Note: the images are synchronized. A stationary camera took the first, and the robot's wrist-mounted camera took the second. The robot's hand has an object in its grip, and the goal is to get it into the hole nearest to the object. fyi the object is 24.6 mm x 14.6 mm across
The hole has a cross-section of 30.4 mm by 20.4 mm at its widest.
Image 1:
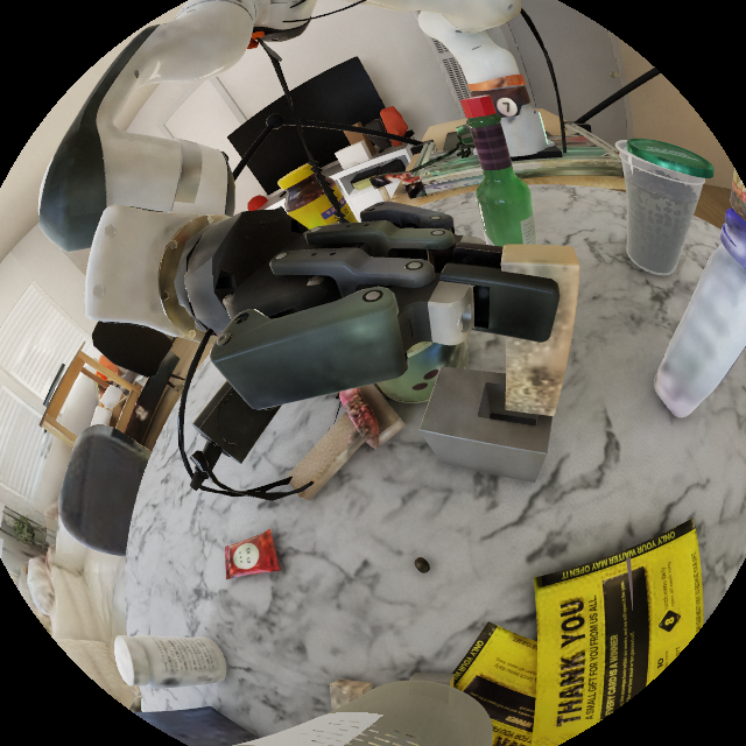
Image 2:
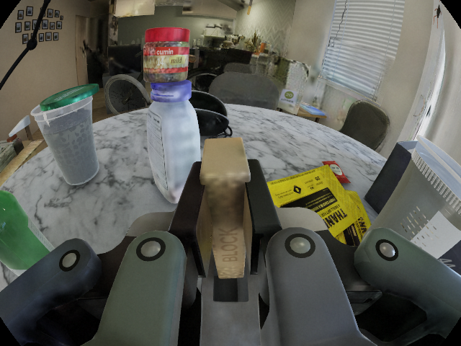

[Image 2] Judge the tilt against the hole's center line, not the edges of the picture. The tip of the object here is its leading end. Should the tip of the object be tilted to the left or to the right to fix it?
The tip should be tilted to the left.
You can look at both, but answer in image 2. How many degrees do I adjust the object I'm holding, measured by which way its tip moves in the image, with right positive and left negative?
-8.8°
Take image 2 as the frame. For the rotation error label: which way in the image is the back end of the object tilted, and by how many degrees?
Left, 8.8°
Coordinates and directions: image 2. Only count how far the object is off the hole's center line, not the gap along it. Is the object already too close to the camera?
No
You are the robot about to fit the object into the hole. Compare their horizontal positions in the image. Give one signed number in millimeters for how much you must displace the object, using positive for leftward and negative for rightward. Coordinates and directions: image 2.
-4 mm
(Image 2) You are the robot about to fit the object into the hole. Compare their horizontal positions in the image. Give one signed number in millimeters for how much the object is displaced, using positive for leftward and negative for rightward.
+4 mm
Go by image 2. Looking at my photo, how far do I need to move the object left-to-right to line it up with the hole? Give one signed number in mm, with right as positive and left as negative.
+4 mm
